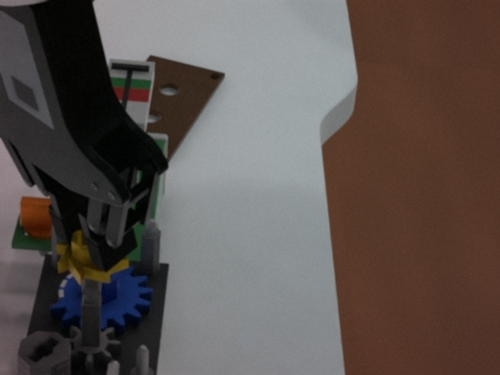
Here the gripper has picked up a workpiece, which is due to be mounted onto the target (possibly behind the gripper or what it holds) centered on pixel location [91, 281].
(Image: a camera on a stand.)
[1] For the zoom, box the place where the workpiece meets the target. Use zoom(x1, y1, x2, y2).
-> zoom(40, 210, 140, 310)
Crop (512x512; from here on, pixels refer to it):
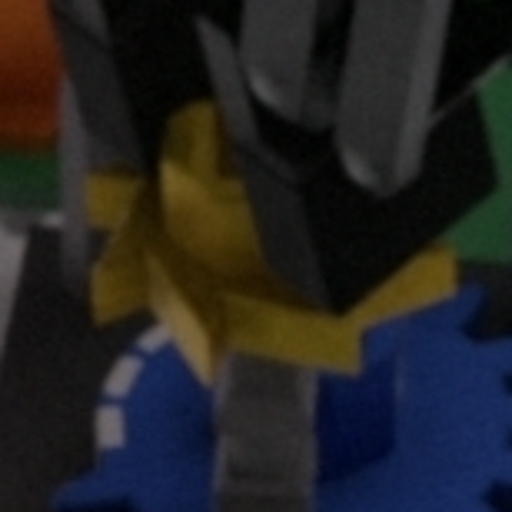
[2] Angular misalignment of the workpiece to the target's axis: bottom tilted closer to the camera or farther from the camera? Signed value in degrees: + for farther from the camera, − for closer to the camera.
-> 2
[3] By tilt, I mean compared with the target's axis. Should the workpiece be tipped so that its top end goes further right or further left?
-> right
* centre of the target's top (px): [265, 366]
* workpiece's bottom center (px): [270, 260]
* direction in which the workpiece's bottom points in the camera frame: [-0.03, 0.77, 0.64]
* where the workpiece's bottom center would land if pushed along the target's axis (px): [269, 365]
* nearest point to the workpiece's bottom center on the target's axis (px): [266, 261]
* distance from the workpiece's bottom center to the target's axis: 0.4 mm
